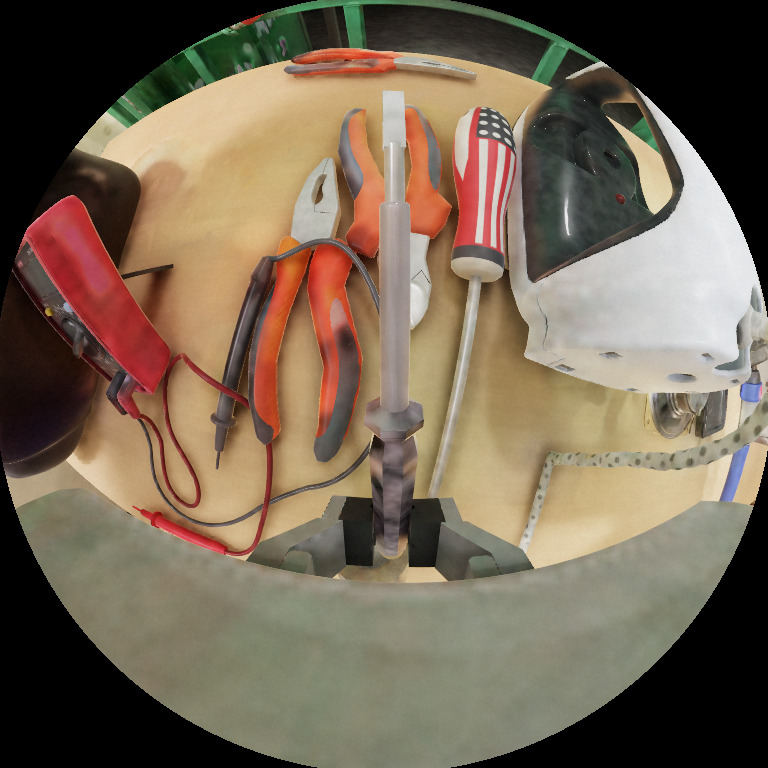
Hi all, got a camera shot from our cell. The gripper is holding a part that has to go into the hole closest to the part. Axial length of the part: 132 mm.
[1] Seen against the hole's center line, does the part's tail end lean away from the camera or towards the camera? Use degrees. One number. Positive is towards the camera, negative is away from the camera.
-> 4

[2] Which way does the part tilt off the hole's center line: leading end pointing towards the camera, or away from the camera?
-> away

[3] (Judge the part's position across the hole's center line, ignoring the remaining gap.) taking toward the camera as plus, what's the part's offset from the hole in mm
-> +1 mm

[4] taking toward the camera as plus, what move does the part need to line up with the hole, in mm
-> -1 mm

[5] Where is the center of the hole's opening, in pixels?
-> (370, 551)

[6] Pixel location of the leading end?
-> (391, 549)

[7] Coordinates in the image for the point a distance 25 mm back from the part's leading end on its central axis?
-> (392, 522)

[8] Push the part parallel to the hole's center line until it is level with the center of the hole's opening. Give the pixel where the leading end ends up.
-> (391, 553)

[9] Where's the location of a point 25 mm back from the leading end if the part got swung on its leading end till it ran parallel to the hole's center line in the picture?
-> (391, 517)
